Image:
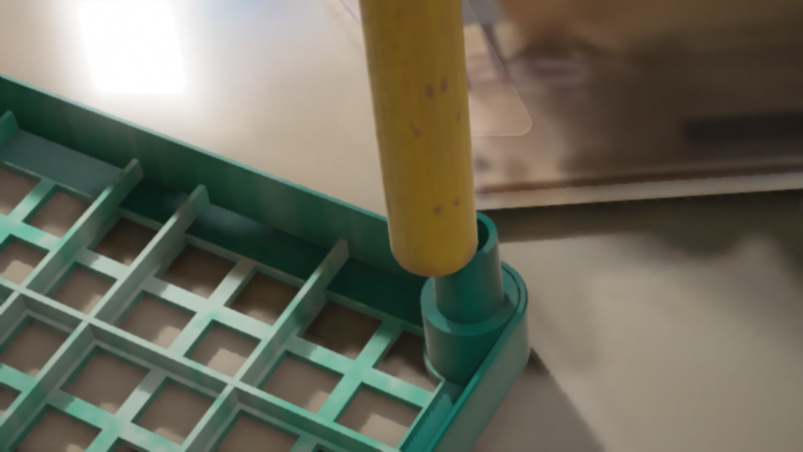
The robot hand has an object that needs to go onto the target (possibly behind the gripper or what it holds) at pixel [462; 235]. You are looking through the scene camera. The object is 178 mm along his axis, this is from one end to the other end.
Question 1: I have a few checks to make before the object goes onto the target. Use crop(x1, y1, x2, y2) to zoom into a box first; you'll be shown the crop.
crop(290, 0, 610, 320)
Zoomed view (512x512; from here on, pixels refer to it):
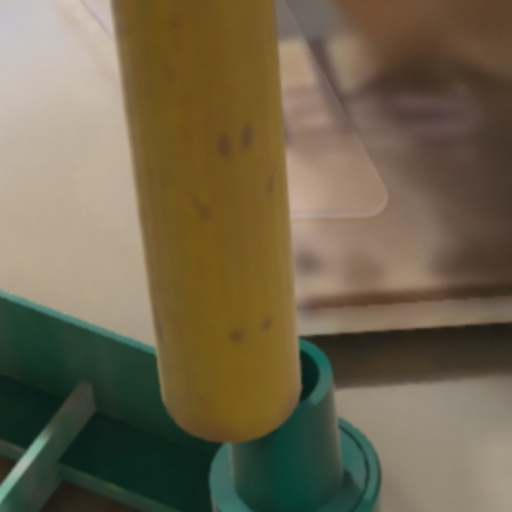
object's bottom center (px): (231, 386)
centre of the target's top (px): (277, 376)
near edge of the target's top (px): (282, 418)
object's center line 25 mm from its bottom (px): (219, 271)
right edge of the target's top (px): (332, 370)
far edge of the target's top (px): (272, 335)
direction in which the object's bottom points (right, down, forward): [0.08, 0.62, 0.78]
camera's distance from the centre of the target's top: 39.3 cm
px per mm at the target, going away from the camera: 5.3
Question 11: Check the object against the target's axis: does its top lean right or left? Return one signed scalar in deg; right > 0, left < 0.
1
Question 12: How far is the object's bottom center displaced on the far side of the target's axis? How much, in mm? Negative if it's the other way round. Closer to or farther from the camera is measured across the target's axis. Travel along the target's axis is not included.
-3.7
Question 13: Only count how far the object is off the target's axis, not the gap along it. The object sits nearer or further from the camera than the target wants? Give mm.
Nearer, 3.7 mm.
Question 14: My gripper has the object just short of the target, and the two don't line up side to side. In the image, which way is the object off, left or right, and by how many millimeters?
Left, 6.5 mm
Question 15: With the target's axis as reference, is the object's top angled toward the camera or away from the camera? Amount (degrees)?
4° toward
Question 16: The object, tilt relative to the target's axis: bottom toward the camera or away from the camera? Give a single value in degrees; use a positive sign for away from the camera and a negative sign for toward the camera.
4
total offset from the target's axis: 7.5 mm
